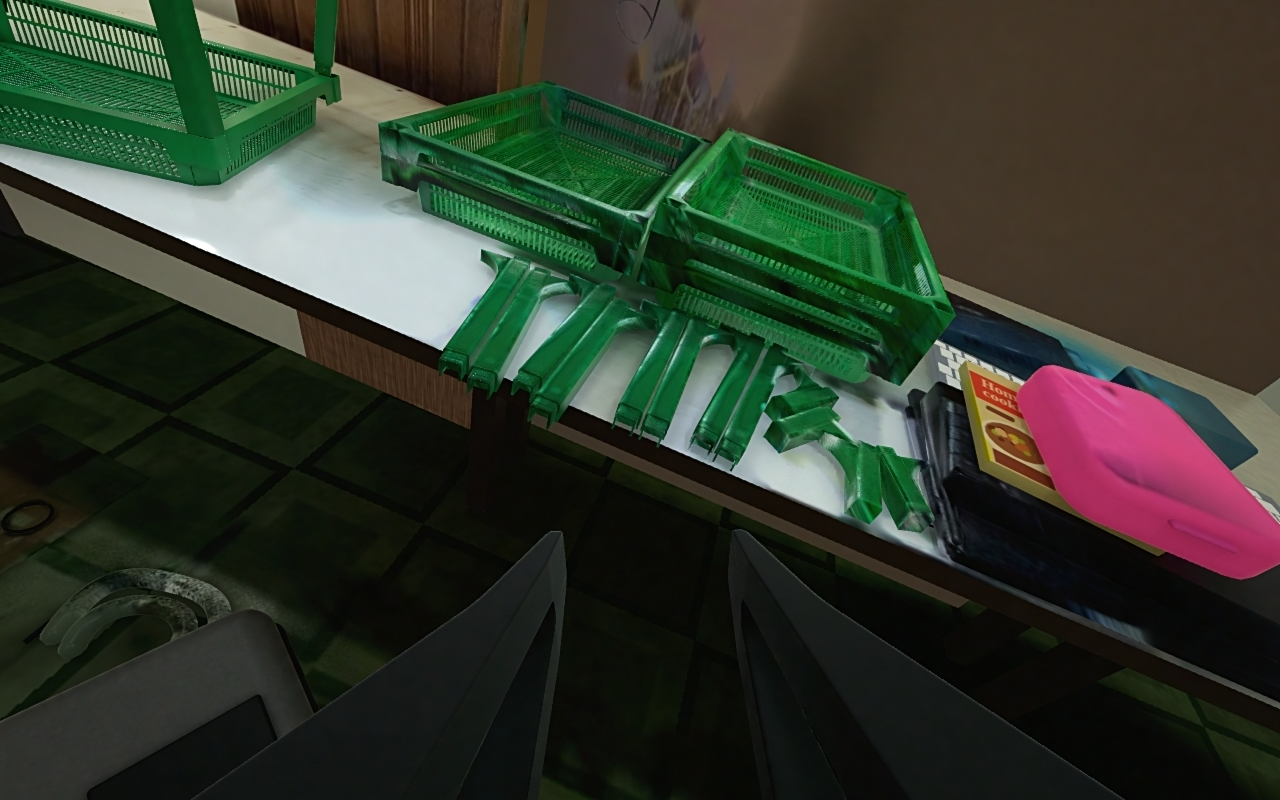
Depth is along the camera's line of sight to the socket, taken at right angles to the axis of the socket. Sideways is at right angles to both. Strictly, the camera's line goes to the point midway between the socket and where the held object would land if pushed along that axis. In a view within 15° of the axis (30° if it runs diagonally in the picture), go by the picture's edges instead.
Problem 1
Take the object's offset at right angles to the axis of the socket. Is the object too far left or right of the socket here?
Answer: left
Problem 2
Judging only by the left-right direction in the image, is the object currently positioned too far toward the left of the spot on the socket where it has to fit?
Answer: Yes
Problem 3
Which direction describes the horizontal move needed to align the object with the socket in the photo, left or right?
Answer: Right
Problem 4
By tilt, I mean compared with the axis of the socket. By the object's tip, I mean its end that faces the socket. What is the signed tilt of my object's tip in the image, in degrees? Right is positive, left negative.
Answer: -10°
